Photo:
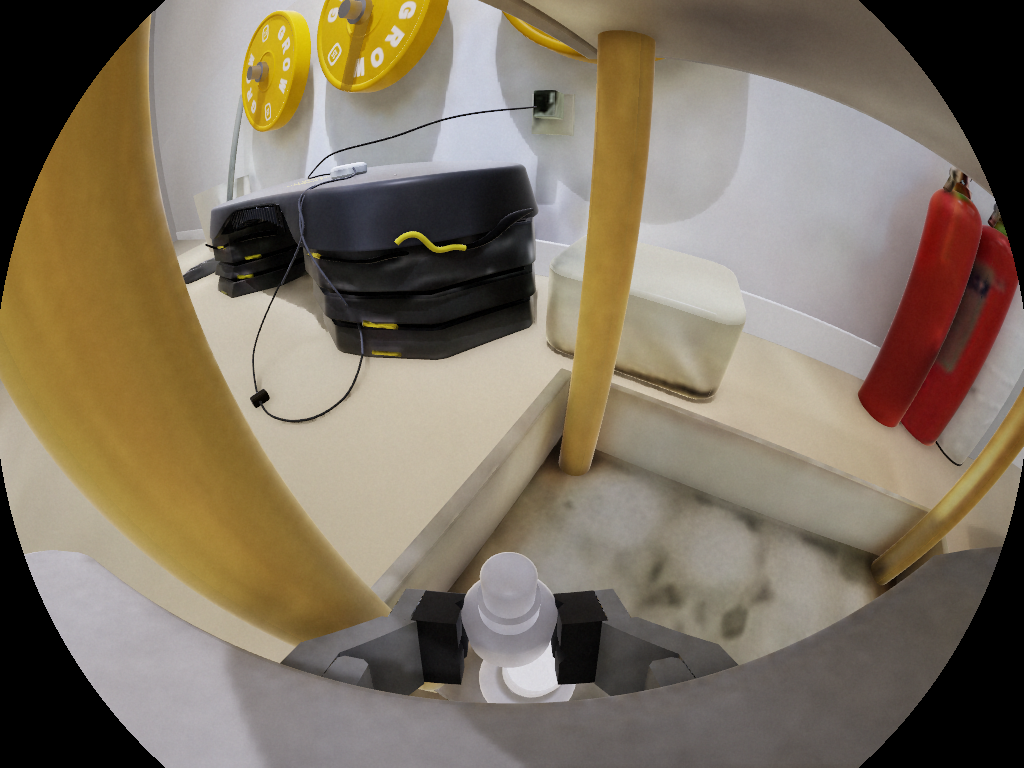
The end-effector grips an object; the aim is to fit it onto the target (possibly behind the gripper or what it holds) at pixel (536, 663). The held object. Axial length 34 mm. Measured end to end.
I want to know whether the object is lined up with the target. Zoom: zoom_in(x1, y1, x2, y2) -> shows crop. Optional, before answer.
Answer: zoom_in(390, 520, 580, 710)
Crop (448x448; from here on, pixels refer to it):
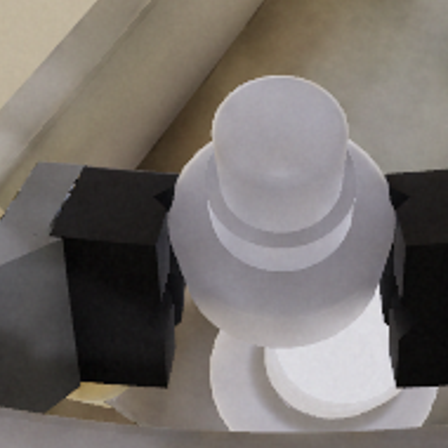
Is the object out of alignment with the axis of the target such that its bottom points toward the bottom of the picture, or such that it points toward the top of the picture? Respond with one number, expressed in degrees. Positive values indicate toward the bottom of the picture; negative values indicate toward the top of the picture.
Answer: 6
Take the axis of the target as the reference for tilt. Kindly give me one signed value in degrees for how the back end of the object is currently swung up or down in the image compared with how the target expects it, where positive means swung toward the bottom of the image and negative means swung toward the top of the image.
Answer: -6°
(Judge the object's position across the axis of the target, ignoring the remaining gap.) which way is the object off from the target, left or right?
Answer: left
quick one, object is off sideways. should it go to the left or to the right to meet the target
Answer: to the right
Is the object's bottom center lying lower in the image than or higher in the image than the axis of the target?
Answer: Higher
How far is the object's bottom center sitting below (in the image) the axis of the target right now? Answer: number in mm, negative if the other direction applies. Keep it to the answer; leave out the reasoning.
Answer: -9.5
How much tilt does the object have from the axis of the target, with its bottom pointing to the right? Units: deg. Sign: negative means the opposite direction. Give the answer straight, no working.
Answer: 0
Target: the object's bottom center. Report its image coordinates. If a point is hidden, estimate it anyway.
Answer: (282, 257)
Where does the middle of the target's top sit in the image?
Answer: (346, 339)
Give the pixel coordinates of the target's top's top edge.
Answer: (344, 271)
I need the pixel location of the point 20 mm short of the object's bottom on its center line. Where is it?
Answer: (281, 192)
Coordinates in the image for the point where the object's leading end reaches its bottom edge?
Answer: (282, 348)
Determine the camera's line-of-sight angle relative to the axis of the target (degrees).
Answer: 7
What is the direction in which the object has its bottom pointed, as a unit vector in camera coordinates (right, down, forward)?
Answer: [0.00, 0.84, 0.54]
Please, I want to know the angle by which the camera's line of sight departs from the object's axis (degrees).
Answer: 18
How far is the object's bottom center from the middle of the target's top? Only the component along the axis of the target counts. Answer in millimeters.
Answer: Hard to tell when looking along the axis: roughly 0 to 11 mm. A side view would help.
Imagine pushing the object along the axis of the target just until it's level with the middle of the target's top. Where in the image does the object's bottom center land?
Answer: (282, 262)
